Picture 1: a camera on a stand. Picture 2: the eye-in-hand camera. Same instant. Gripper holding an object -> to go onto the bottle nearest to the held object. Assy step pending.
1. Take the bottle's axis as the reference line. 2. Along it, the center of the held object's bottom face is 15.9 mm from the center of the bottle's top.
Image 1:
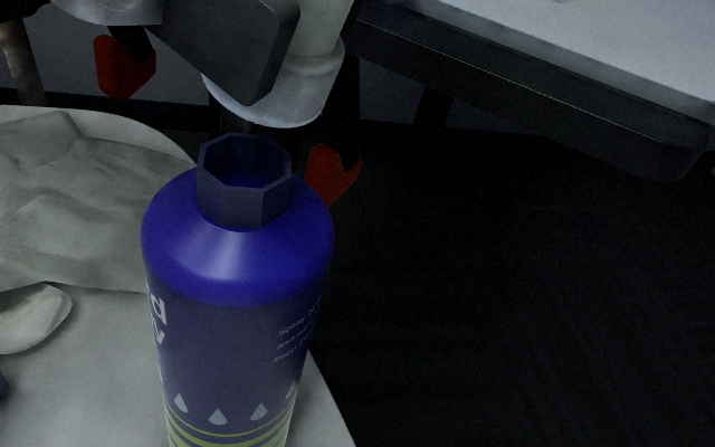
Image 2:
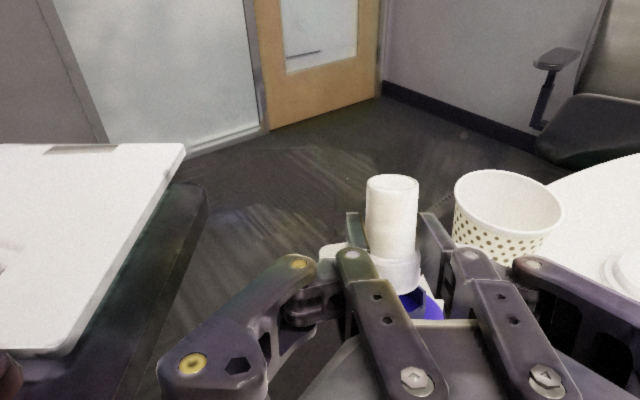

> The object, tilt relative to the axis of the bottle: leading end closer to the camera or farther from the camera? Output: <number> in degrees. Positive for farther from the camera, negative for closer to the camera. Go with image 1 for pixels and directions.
8
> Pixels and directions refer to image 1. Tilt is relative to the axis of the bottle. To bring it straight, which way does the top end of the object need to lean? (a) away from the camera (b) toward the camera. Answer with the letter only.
a
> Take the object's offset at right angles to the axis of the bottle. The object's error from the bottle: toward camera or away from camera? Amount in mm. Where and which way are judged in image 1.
Away from camera, 9.1 mm.
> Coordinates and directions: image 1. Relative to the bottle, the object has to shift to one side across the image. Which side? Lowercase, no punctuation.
left
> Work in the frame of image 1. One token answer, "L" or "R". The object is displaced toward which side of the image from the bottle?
R
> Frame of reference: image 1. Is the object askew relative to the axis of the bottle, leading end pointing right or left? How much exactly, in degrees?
12° left
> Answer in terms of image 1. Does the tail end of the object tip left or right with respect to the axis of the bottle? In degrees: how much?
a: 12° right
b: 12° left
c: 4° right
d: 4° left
a
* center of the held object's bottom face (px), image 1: (264, 83)
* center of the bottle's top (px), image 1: (245, 160)
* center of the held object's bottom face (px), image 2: (387, 277)
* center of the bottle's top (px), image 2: (403, 295)
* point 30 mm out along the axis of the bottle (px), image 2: (410, 251)
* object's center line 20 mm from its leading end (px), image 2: (389, 239)
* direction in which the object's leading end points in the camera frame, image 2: [0.02, 0.92, 0.38]
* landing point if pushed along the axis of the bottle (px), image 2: (385, 299)
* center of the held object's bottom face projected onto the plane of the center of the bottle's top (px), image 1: (260, 139)
